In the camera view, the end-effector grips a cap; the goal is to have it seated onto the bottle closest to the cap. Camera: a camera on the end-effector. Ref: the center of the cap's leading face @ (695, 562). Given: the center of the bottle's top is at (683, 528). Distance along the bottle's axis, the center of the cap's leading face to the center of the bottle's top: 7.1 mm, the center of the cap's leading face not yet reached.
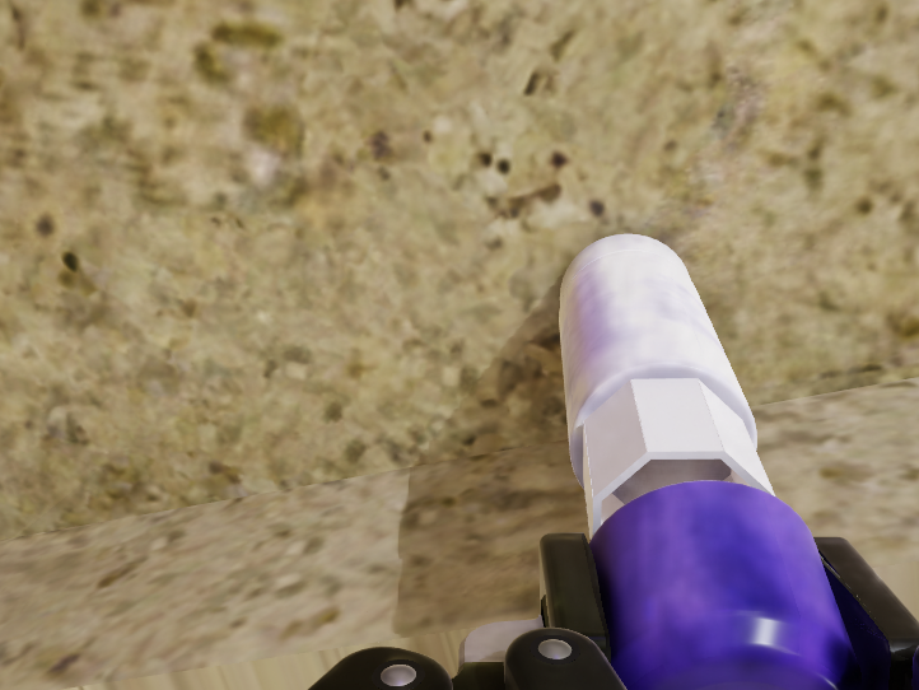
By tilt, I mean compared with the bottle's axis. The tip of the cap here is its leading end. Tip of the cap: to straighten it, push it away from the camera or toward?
Away

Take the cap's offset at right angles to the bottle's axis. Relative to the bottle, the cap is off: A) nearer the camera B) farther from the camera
B

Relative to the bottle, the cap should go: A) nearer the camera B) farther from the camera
A

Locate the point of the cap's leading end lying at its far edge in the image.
(715, 637)

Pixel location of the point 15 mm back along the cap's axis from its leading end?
(713, 638)

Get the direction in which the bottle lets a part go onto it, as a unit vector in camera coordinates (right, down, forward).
[0.07, -0.37, 0.92]

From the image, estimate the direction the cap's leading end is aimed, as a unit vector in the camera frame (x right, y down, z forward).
[0.03, -0.53, 0.85]

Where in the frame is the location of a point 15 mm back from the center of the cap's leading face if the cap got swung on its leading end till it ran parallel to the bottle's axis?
(711, 624)

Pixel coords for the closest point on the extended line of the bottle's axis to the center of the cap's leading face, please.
(690, 554)

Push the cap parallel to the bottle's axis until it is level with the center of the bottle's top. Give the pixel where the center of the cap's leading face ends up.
(688, 537)
